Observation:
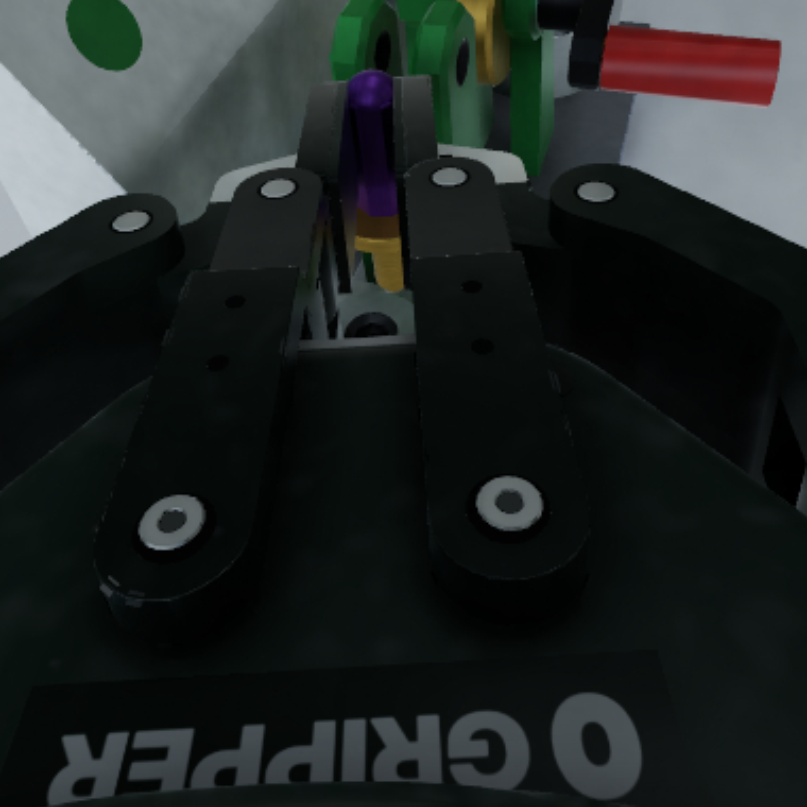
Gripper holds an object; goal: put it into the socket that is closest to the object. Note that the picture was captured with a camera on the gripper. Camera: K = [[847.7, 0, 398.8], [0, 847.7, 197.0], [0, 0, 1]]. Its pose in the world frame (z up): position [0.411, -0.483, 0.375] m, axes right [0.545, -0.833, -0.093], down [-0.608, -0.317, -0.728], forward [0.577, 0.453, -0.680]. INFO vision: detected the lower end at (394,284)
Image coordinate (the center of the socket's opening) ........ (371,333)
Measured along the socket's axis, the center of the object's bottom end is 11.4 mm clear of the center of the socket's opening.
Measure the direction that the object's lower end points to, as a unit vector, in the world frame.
[0.02, 0.04, -1.00]
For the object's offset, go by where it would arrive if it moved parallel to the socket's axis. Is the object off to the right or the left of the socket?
It's off to the right.
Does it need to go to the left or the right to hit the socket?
left
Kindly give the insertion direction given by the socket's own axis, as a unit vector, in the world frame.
[0.00, 0.00, -1.00]
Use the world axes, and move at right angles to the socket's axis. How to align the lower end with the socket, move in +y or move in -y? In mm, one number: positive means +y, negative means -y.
3
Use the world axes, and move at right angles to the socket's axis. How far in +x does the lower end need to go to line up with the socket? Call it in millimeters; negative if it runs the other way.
-7
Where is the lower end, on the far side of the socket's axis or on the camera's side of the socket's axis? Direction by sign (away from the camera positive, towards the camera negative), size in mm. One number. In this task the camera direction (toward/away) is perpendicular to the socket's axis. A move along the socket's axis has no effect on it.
4
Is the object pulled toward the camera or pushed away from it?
pushed
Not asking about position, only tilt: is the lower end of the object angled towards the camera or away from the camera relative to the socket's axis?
away
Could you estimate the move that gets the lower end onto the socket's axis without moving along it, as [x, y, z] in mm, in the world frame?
[-7.4, 2.9, 0.0]
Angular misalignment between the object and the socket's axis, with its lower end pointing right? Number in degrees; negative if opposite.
-1
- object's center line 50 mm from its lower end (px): (373,112)
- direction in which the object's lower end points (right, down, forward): [0.07, 0.71, 0.70]
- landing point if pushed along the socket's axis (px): (399,316)
